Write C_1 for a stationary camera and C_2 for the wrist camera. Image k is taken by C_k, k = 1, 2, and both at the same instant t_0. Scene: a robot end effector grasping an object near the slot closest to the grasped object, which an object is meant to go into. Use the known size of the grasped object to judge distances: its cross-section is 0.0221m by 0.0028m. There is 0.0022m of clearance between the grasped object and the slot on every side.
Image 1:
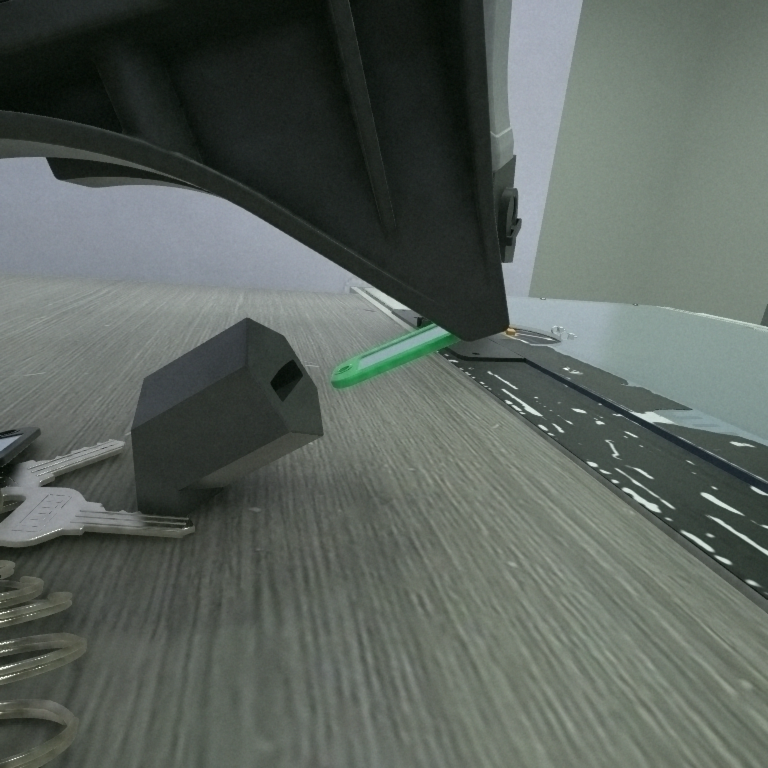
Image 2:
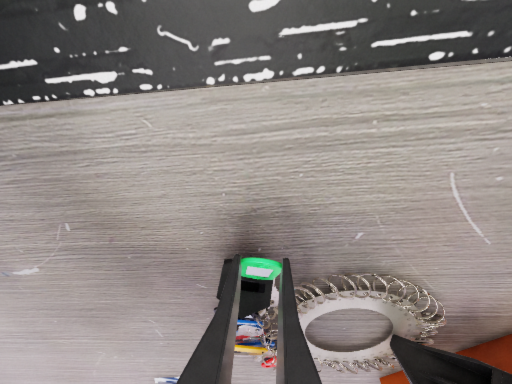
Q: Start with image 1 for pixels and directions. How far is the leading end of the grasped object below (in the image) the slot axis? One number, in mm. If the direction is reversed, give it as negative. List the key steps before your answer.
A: Leading end at (332, 378), slot at (287, 378)
Gap along the axis ≈ 13.1 mm
Pushed straight in, it lands at (295, 398)
Its miss has a component of 21.9 px down in the image
Scale that way ≈ 3.38 px/mm
Offset = 21.9 / 3.38 = 6.5 mm
So: 6.5
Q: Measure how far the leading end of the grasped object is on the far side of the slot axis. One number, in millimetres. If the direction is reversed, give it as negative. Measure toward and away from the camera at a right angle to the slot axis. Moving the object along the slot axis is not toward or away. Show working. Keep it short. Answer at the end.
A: Leading end at (332, 378), slot at (287, 378)
Gap along the axis ≈ 13.1 mm
Pushed straight in, it lands at (295, 398)
Its miss has a component of 3.8 px toward the camera
Scale that way ≈ 1.25 px/mm
Offset = 3.8 / 1.25 = 3.0 mm
So: -3.0
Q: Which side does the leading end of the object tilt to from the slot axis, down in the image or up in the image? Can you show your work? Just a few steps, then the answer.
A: Leading end at (332, 378)
30 mm back along its center line: (429, 338)
If it were straight, that would be at (424, 329)
The difference has a component of 10.3 px down in the image
At about 3.58 px/mm, that's 10.3 / 3.58 = 2.9 mm
Its back end leans asin(2.9 / 30) = 6° that way, so its leading end points up in the image
So: up
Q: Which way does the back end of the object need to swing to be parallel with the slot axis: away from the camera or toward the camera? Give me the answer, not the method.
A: toward
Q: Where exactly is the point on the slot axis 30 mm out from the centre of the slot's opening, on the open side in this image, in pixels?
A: (374, 330)
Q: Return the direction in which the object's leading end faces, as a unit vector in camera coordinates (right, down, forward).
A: [-0.92, 0.38, 0.10]
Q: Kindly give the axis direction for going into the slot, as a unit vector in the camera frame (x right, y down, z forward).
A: [-0.87, 0.45, 0.19]
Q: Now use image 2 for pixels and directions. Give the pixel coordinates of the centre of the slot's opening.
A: (246, 285)
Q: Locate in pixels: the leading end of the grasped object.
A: (255, 276)
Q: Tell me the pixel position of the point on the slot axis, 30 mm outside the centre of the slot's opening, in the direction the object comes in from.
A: (250, 285)
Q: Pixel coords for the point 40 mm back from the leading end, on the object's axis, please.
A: (261, 264)
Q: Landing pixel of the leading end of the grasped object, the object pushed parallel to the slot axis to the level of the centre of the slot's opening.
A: (253, 277)
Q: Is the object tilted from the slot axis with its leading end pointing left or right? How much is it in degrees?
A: right, 3°
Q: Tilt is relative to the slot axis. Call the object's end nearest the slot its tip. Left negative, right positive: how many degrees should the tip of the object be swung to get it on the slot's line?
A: -3°
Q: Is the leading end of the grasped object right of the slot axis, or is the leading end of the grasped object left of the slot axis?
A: right
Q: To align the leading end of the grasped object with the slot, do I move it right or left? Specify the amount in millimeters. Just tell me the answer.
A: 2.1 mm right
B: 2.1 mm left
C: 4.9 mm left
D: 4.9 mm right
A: C
